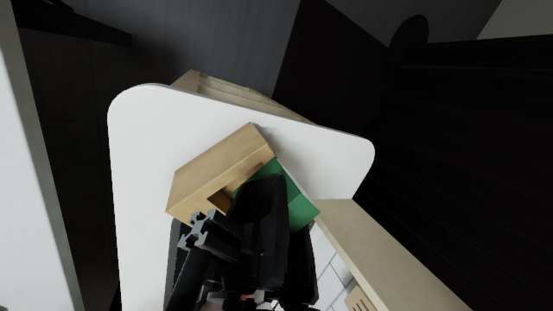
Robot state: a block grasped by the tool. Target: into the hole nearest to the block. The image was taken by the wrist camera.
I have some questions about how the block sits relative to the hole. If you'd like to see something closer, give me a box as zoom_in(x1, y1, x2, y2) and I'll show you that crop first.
zoom_in(160, 100, 340, 280)
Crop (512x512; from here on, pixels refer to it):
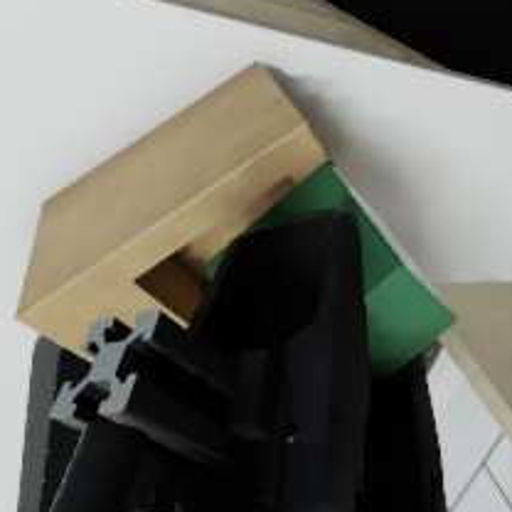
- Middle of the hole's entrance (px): (247, 263)
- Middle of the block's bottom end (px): (296, 237)
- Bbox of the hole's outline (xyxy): [131, 173, 344, 341]
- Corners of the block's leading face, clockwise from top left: (204, 262), (325, 158), (377, 214), (270, 305)
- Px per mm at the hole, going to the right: 4.1
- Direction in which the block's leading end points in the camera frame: [-0.37, -0.48, 0.80]
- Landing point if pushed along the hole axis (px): (294, 234)
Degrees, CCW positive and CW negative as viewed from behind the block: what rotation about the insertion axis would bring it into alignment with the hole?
-8.1°
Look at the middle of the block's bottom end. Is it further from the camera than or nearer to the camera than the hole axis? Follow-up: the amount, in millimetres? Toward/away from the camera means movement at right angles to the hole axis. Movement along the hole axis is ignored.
2.5 mm nearer
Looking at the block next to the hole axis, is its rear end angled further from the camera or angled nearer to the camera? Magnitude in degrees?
0.7° further
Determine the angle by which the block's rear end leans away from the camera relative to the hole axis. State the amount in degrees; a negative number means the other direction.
0.7
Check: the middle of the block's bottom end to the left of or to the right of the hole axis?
Right
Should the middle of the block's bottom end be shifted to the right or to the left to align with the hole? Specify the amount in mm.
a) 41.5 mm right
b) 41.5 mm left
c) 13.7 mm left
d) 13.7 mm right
c
